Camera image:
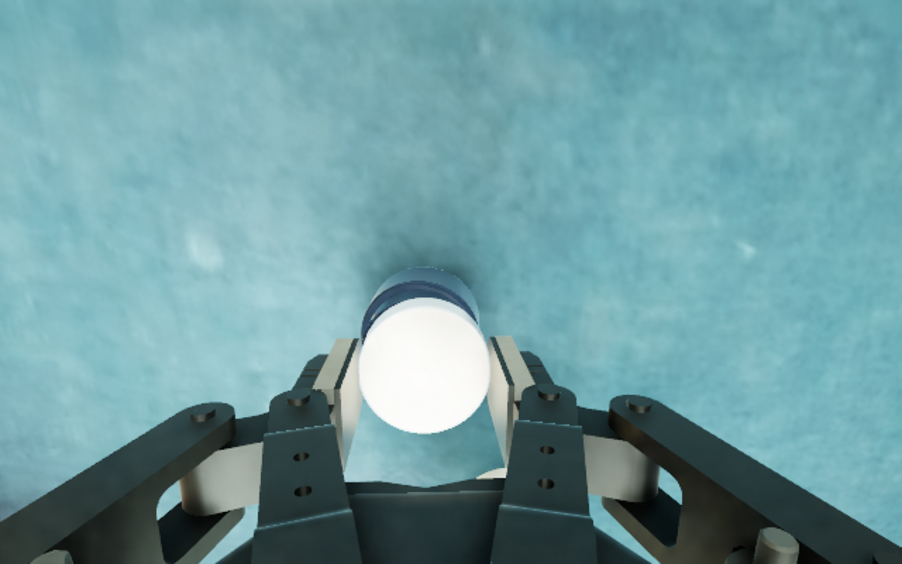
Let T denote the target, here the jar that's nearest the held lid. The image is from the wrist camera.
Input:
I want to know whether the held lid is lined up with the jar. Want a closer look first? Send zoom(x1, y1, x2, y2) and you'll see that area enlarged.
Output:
zoom(290, 250, 530, 490)
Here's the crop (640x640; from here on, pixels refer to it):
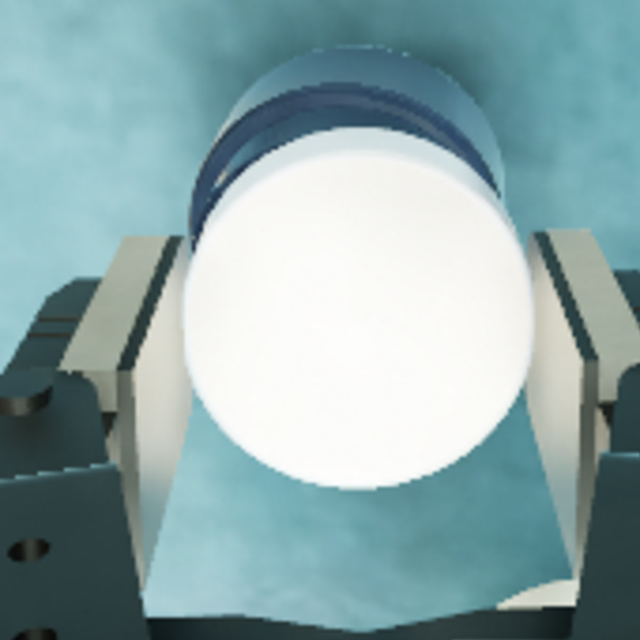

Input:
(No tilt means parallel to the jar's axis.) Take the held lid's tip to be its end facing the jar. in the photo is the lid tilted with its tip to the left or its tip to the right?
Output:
left

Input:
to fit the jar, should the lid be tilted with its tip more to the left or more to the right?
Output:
right

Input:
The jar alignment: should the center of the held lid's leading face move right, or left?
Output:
left

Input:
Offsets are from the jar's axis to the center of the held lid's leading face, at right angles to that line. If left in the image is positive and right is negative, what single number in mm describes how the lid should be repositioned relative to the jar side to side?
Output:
+3.2 mm

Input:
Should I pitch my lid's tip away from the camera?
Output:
No.

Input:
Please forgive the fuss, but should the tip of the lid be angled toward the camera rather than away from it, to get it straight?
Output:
Yes

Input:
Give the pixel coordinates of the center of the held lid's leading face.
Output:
(359, 289)

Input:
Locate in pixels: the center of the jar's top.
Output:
(336, 273)

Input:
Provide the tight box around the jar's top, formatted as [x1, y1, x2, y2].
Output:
[191, 136, 482, 401]

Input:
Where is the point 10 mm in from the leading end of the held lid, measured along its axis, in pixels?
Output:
(359, 317)

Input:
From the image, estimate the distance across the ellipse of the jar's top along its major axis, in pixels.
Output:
292

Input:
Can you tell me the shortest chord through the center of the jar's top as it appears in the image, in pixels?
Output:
261

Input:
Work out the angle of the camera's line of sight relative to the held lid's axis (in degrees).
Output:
19

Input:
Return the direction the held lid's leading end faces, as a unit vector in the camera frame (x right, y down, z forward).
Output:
[-0.05, -0.18, 0.98]

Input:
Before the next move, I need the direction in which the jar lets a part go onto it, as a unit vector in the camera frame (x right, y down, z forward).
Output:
[0.05, -0.31, 0.95]

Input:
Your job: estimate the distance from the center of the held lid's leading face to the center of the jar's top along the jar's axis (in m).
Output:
0.0035

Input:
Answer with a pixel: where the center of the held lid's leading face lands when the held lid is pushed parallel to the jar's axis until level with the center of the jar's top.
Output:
(362, 276)

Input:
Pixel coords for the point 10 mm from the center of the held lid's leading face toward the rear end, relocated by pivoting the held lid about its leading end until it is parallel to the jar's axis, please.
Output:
(351, 328)

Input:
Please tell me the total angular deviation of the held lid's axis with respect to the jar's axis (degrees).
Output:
10
